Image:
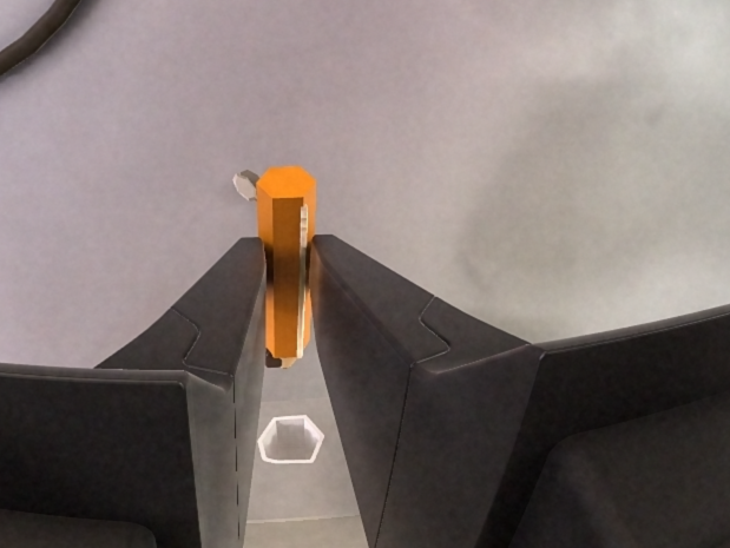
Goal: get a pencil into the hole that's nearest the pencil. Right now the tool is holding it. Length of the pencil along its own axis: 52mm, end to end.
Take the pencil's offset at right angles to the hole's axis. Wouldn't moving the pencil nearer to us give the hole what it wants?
Yes

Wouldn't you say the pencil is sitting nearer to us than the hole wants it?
No

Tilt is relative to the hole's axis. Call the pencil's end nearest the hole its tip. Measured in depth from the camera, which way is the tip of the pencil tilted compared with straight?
Away from the camera

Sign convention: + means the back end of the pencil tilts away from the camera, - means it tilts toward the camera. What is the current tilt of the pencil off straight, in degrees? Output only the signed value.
-7.0

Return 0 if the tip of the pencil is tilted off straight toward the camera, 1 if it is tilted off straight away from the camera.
1

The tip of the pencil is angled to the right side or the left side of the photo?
It is angled to the left side.

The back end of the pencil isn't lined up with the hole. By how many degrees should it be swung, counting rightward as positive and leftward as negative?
-2.9°

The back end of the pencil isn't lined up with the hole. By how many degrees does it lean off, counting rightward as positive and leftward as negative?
+2.9°
